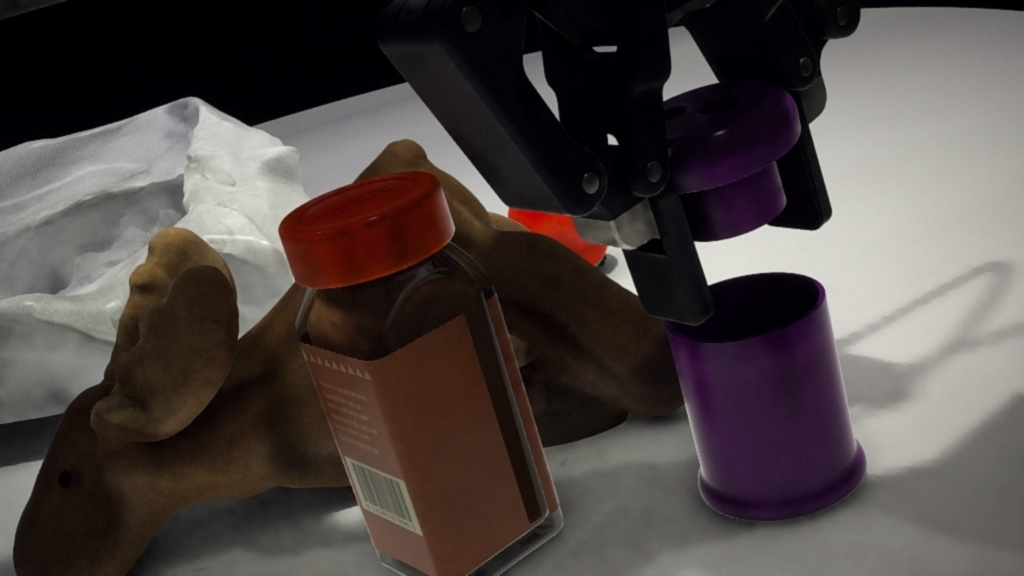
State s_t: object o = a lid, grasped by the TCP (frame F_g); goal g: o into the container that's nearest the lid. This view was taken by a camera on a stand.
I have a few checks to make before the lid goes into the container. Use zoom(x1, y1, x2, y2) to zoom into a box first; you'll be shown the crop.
zoom(560, 20, 950, 410)
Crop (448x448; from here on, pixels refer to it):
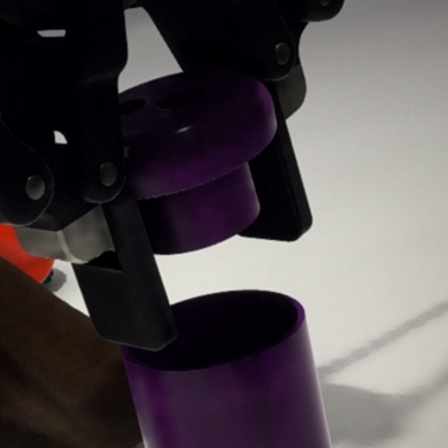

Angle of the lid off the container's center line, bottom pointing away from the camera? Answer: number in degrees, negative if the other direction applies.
4

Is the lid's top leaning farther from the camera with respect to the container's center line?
no

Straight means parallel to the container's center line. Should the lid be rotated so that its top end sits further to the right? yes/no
yes

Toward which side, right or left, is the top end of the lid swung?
left

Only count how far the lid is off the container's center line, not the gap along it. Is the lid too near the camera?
No
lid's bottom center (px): (196, 223)
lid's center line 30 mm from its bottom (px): (159, 102)
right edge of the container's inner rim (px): (297, 309)
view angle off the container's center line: 67°
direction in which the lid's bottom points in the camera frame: [0.34, 0.86, 0.39]
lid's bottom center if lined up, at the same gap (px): (188, 228)
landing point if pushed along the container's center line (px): (218, 322)
